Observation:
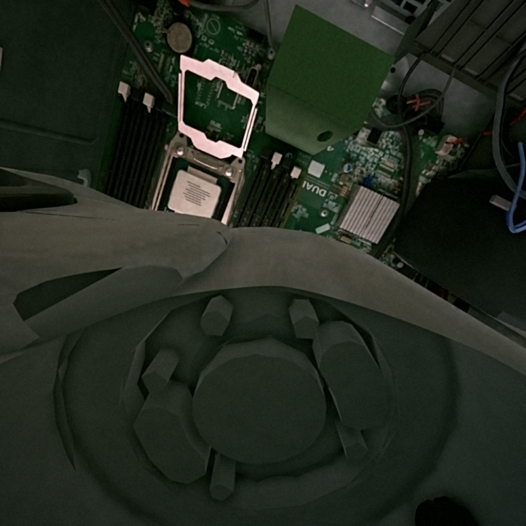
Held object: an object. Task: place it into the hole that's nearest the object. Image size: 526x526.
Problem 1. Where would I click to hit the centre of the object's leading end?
(303, 172)
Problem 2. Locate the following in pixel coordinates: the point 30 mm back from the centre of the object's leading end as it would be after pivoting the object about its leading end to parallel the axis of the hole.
(284, 215)
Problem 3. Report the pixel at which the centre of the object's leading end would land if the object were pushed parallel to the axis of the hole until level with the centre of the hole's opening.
(320, 136)
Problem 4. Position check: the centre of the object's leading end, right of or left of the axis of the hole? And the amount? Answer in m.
left, 0.003 m
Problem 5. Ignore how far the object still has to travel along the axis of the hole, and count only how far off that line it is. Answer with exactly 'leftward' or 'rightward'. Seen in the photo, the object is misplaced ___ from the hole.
leftward
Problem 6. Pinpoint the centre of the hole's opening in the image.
(324, 136)
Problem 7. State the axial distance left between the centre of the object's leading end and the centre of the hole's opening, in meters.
0.023 m
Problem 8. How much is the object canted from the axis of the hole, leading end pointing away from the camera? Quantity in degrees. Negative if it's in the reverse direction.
+6
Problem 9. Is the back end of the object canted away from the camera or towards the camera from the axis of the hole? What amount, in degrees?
towards, 6°
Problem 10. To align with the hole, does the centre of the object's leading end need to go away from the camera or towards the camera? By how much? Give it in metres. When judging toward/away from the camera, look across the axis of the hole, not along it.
Hard to tell from this view: somewhere between 0.008 m towards and 0.003 m away. A closer look or another angle would help.
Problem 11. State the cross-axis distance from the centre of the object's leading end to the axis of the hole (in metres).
0.004 m
